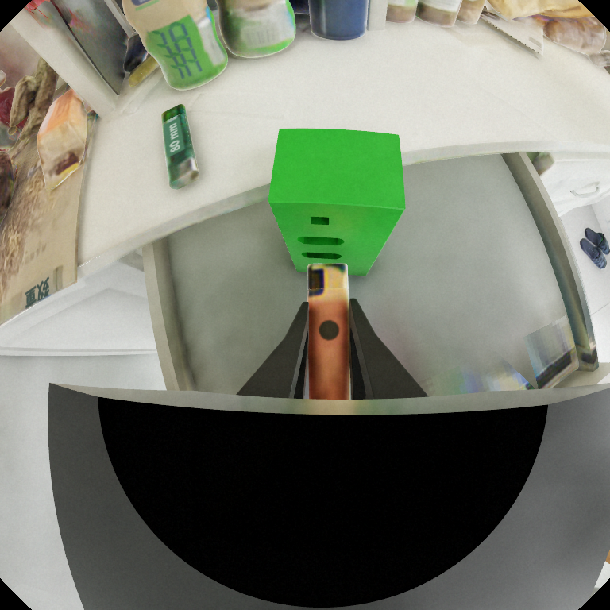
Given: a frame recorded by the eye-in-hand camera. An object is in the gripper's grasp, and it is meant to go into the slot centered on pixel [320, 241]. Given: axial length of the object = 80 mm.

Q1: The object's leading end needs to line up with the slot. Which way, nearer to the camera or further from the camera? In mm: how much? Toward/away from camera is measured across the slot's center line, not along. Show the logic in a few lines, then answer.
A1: Leading end at [327, 264], slot at [320, 241]
Gap along the axis ≈ 9.4 mm
Pushed straight in, it lands at [328, 248]
Its miss has a component of 7.3 px further from the camera
Scale that way ≈ 0.6 px/mm
Offset = 7.3 / 0.6 = 12.2 mm
=> 12.2 mm nearer

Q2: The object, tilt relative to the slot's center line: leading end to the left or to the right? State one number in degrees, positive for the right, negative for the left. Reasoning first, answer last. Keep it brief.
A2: Leading end at [327, 264]
50 mm back along its center line: [329, 355]
If it were straight, that would be at [321, 354]
The difference has a component of 7.8 px to the right
At about 1.84 px/mm, that's 7.8 / 1.84 = 4.2 mm
Its rear end leans asin(4.2 / 50) = 5° that way, so its leading end points to the left
=> -5

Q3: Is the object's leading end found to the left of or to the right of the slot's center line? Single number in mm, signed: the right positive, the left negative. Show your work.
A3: Leading end at [327, 264], slot at [320, 241]
Gap along the axis ≈ 9.4 mm
Pushed straight in, it lands at [328, 248]
Its miss has a component of 8.1 px to the right
Scale that way ≈ 1.82 px/mm
Offset = 8.1 / 1.82 = 4.5 mm
=> 4.5

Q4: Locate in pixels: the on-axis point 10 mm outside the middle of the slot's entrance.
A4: [319, 259]

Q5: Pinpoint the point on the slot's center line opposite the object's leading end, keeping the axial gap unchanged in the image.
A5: [319, 258]
